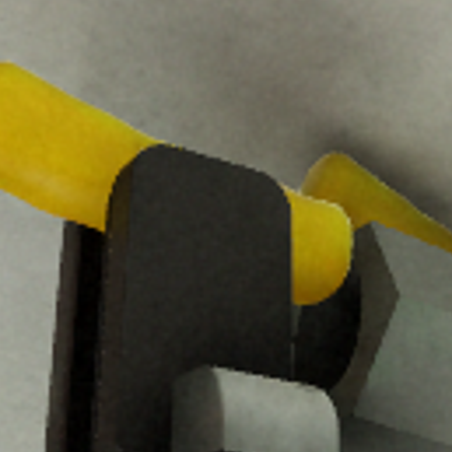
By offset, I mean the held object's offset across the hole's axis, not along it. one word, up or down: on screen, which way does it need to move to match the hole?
down

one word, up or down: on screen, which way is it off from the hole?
up
